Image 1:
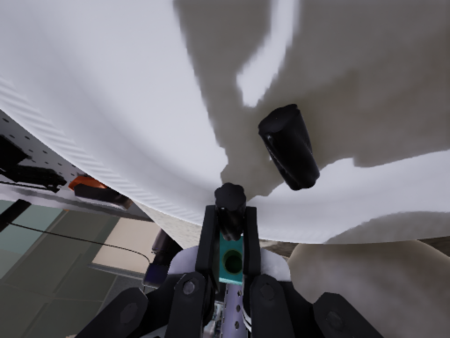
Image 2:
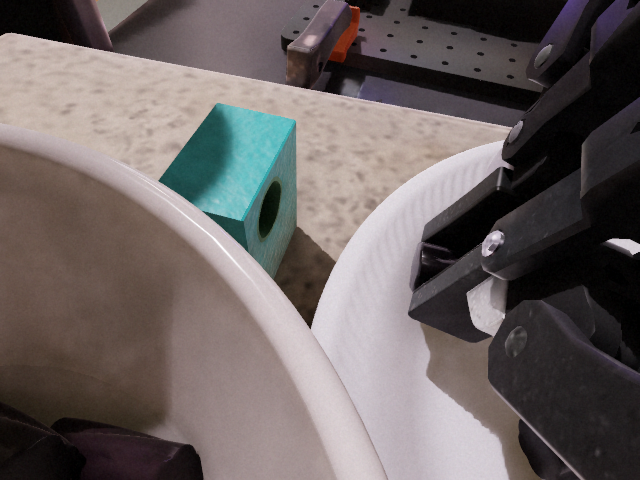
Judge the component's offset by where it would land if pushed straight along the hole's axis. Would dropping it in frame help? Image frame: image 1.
Yes
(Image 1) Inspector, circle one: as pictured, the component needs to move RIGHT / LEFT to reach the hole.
Left
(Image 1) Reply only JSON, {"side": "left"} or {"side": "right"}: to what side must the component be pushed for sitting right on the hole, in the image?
{"side": "left"}
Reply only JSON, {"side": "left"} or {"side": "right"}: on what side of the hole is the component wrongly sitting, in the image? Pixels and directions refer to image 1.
{"side": "right"}
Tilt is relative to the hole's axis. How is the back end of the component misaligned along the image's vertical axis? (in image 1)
Tilted up
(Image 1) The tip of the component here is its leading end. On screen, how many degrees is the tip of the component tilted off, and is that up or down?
2°, down
